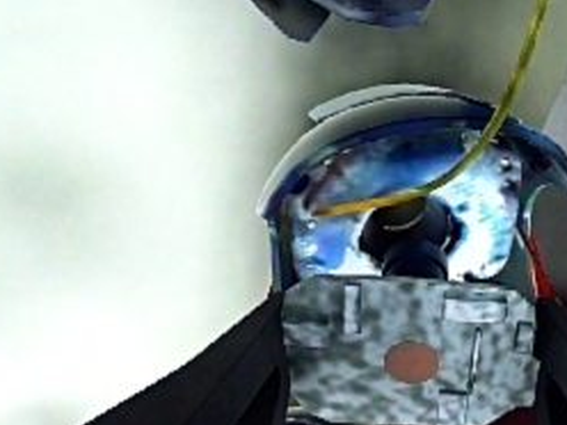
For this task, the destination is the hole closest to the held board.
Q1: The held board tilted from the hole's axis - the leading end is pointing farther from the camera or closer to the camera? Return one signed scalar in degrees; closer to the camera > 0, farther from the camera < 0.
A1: -7

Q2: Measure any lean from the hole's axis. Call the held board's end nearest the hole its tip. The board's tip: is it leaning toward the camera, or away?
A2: away

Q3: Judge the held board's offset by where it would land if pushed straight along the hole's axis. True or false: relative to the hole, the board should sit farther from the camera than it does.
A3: False

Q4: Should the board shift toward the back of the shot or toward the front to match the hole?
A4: Toward the front

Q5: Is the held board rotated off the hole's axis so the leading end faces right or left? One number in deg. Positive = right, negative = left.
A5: 11

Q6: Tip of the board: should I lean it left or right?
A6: Left.
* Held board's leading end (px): (415,264)
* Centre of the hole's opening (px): (406,234)
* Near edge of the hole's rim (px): (395,197)
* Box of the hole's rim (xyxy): [361, 195, 451, 270]
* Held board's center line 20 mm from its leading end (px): (413,318)
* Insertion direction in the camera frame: [-0.19, -0.55, 0.82]
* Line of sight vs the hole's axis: 37°
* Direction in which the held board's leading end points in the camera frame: [0.03, -0.50, 0.86]
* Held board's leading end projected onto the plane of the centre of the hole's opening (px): (407,239)
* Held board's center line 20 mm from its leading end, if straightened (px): (433,321)
